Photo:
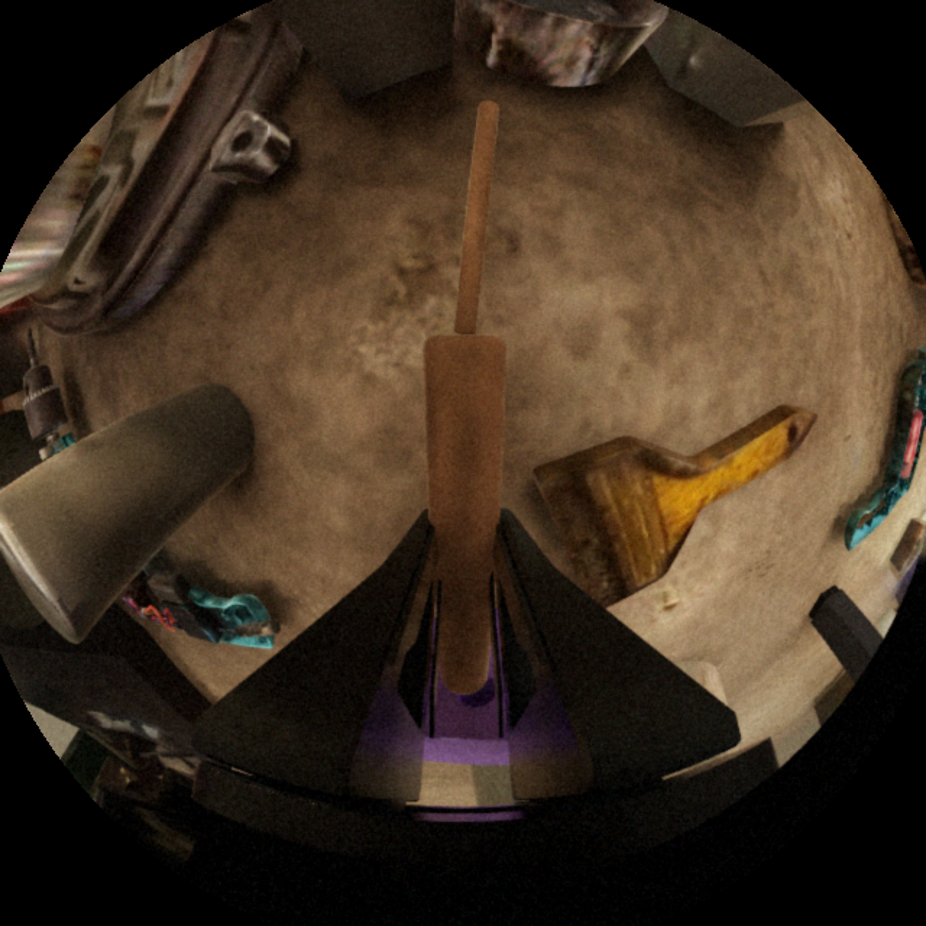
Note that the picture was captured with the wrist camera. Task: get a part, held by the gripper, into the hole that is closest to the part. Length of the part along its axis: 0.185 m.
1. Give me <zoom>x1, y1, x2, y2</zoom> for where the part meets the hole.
<zoom>340, 550, 570, 780</zoom>
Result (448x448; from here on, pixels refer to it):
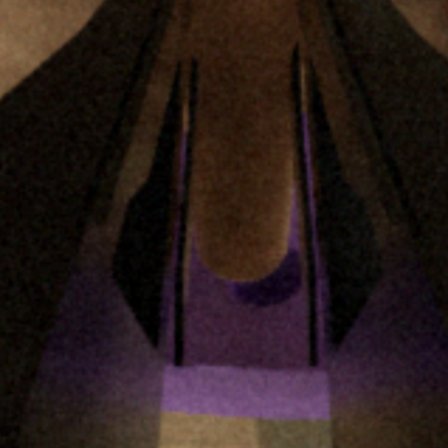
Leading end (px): x=241, y=249
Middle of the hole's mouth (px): x=265, y=272
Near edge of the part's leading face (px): x=249, y=285
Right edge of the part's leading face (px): x=284, y=243
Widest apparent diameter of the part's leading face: 87 px
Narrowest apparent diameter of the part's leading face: 68 px
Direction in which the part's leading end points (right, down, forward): [-0.01, 0.93, 0.37]
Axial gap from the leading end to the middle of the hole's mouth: 31.1 mm
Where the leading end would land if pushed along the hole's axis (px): x=256, y=308
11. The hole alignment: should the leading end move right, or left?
Right
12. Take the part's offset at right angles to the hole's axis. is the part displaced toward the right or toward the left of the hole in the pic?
toward the left
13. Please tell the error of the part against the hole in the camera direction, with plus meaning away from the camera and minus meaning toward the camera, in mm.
-9.8 mm
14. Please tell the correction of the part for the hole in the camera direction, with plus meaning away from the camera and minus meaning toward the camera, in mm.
+9.8 mm
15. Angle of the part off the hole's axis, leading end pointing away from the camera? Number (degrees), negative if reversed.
-1
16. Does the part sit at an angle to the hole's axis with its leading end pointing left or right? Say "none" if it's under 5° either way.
Left
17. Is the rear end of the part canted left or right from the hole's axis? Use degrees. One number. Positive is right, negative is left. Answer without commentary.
8
